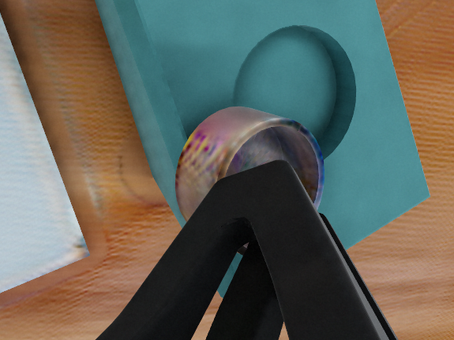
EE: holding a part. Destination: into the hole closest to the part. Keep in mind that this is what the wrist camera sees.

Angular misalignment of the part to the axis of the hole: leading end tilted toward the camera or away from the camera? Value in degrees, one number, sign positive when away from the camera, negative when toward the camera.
-8
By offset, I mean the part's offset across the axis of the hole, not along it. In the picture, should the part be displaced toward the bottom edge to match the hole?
No
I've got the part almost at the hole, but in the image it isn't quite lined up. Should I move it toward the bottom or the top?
top
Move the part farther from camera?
Yes
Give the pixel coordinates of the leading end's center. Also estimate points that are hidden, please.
(231,172)
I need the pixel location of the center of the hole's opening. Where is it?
(296,98)
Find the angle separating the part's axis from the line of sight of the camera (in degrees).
40 degrees
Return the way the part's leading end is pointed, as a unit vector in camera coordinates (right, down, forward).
[-0.60, -0.13, 0.79]
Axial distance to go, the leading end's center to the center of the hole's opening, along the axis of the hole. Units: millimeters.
9.0 mm
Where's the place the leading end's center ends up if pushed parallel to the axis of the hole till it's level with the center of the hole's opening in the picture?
(209,163)
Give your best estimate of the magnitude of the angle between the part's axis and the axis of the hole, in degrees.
8 degrees
